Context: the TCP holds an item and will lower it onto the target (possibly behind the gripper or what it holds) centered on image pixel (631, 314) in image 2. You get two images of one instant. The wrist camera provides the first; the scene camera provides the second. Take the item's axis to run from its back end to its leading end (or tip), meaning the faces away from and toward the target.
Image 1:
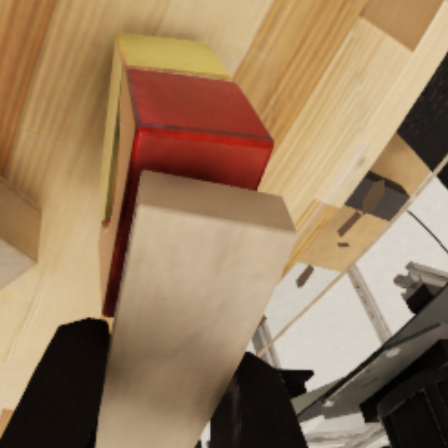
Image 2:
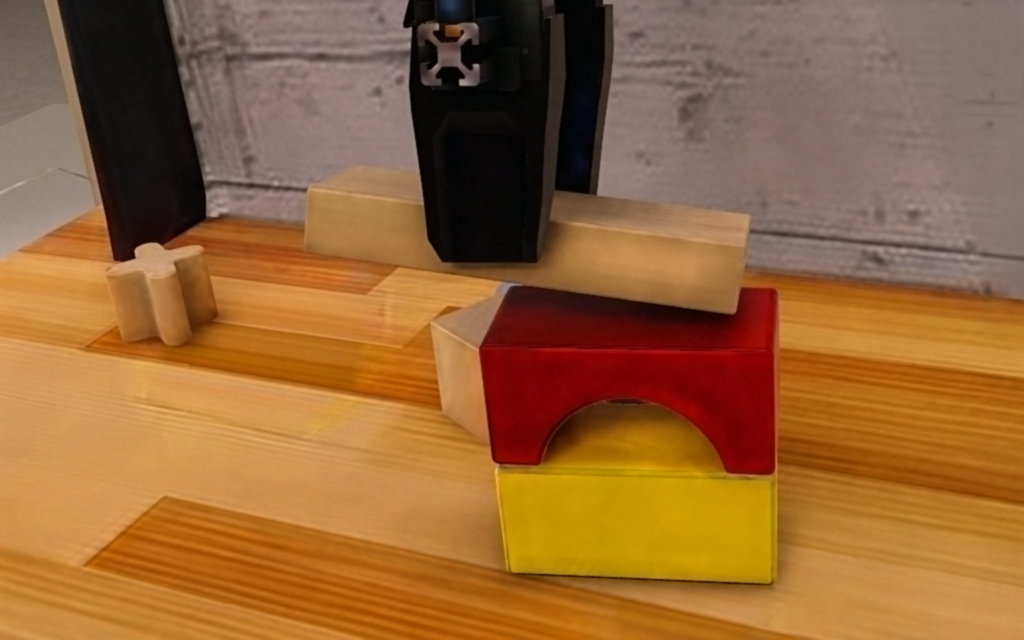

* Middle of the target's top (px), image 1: [178, 244]
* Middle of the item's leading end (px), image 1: [168, 336]
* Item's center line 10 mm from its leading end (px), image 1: [167, 367]
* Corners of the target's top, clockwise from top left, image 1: [136, 125], [279, 142], [203, 320], [100, 319]
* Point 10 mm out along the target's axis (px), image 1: [185, 276]
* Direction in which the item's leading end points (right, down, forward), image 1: [0.09, -0.51, 0.85]
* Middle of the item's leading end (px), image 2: [527, 266]
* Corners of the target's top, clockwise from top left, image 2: [508, 283], [779, 285], [774, 351], [476, 345]
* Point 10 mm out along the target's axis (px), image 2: [629, 272]
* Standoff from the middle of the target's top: 0.0115 m
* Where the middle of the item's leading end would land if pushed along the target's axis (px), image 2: [531, 315]
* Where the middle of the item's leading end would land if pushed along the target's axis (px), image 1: [162, 301]

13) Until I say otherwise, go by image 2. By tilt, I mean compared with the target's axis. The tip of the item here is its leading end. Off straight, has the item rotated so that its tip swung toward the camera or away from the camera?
Toward the camera

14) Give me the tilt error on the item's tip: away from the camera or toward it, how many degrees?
Toward the camera, 9°

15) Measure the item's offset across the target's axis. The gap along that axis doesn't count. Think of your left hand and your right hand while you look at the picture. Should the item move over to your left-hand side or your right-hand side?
It should move over to the right-hand side.

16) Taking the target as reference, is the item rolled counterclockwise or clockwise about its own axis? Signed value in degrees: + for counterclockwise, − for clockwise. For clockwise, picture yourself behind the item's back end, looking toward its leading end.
0

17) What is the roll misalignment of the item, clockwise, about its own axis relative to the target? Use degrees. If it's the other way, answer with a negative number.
0

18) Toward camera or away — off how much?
3.6 mm away from the camera.

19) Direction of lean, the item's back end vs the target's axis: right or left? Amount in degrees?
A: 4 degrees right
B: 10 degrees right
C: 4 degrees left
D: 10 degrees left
B

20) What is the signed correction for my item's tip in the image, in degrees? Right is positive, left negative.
10°
